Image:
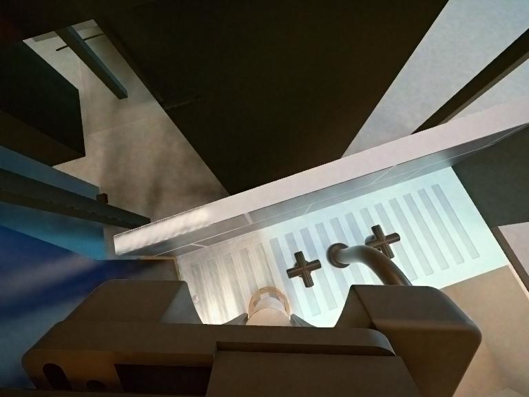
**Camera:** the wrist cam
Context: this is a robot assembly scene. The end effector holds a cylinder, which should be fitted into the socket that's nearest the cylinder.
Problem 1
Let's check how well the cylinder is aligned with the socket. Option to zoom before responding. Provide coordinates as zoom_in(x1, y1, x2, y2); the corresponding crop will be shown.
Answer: zoom_in(220, 280, 320, 380)
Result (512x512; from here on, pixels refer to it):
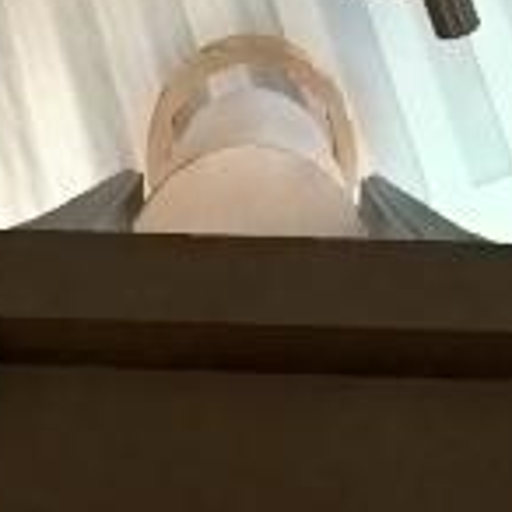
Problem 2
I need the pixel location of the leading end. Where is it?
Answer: [253, 175]
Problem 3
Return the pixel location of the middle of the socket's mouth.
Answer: [251, 157]
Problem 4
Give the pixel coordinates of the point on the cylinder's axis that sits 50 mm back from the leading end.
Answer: [252, 226]
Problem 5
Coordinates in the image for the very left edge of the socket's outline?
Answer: [165, 156]
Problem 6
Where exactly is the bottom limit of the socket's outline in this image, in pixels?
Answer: [251, 254]
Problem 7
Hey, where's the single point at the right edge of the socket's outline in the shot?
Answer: [337, 158]
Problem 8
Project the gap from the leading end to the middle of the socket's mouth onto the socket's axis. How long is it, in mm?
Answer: Unclear from nearly end-on: probably 0 to 11 mm. A look from the side would settle it.
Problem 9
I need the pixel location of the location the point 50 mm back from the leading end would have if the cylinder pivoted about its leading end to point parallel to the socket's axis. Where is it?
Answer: [250, 261]
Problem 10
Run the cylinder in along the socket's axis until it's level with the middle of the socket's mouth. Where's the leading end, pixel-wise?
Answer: [253, 167]
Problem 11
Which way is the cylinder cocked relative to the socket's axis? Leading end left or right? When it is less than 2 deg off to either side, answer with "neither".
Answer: neither
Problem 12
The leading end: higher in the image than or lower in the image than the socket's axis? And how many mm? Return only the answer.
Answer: lower, 1.7 mm
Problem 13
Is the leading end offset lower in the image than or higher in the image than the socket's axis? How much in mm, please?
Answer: lower, 1.7 mm
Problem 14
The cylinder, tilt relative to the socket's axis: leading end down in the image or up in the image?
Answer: down
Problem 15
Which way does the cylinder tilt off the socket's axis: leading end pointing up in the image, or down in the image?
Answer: down
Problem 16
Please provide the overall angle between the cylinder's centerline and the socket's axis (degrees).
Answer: 5 deg
